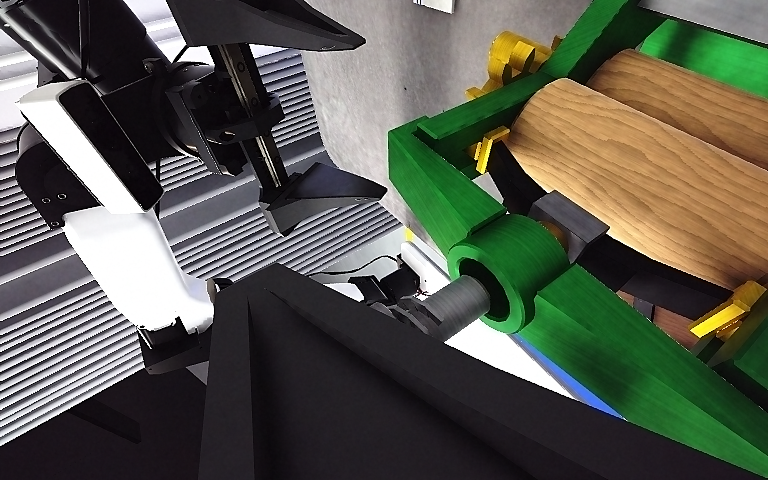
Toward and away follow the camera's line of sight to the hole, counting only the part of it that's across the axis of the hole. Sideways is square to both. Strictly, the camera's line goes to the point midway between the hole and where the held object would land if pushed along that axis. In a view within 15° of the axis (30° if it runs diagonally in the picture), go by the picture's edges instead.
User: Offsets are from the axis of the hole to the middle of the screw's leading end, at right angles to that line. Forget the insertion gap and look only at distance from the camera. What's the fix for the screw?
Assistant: Move it away from the camera.

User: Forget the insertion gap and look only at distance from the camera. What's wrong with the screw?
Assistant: Too close to the camera.
